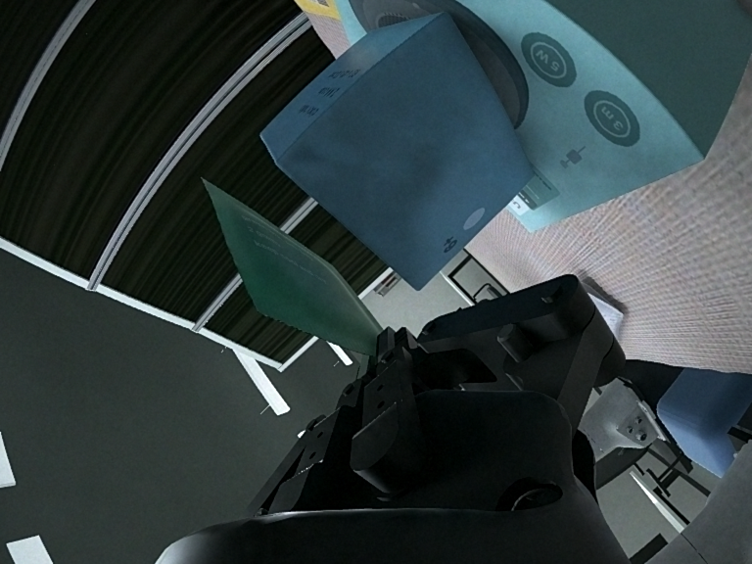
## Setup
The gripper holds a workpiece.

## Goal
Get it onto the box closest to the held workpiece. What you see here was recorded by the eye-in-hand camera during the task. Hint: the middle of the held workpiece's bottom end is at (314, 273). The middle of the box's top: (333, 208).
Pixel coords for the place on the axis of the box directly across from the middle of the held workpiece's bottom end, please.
(295, 249)

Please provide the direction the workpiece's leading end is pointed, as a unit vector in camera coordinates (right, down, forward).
[0.70, -0.70, -0.12]

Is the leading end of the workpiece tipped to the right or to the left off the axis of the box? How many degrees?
0 deg

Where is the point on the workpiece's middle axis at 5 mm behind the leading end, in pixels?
(307, 281)

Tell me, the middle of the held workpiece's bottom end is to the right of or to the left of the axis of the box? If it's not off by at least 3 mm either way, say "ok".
Right

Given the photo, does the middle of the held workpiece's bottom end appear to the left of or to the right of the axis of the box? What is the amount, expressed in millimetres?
14 mm right

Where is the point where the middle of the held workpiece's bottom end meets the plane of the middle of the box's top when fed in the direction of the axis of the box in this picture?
(355, 231)

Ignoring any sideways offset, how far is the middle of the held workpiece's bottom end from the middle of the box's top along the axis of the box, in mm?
26 mm

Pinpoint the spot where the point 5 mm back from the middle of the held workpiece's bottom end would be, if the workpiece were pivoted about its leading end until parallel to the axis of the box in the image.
(307, 281)

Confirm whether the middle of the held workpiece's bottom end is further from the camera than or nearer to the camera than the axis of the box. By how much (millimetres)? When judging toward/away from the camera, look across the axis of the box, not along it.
Can't tell exactly from this view: somewhere between 30 mm nearer and 5 mm nearer. I'd look again from closer, or from another side.

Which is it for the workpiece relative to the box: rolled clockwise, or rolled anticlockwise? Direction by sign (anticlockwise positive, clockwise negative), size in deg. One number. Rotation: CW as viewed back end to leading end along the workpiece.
-12

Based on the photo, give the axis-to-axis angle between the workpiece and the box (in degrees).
0
